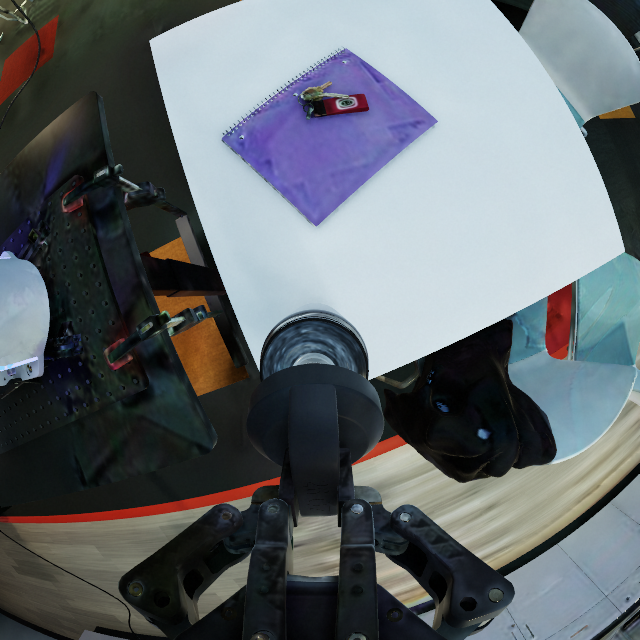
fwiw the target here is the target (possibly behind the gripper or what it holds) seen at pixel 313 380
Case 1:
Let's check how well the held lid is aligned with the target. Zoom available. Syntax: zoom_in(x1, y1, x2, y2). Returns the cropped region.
zoom_in(210, 320, 410, 520)
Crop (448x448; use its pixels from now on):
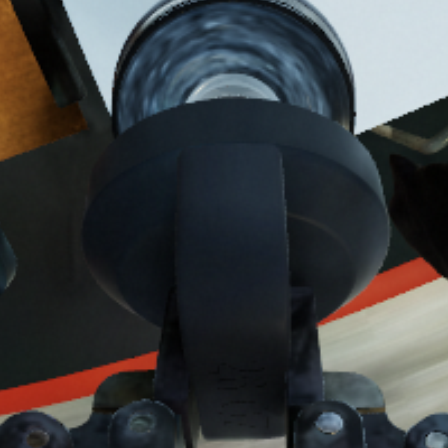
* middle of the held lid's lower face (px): (234, 208)
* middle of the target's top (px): (232, 134)
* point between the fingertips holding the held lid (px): (241, 313)
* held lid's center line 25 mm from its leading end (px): (237, 287)
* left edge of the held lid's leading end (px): (88, 206)
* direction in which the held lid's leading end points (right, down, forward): [-0.03, -0.53, 0.85]
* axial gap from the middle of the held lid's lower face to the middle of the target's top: 24.0 mm
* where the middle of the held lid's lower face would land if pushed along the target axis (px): (235, 178)

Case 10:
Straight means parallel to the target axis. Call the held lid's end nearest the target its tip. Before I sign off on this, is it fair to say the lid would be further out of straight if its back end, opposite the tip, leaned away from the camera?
Yes

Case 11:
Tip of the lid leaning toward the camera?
Yes

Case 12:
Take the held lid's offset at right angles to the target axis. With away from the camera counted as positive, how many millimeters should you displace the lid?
-13.2 mm

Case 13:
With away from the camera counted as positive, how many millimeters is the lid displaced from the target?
13.2 mm

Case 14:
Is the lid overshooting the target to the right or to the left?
right

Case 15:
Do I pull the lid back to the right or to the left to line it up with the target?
left

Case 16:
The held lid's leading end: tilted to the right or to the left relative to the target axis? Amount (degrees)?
left, 2 deg

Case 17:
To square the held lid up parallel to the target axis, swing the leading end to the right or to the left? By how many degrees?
right, 2 deg
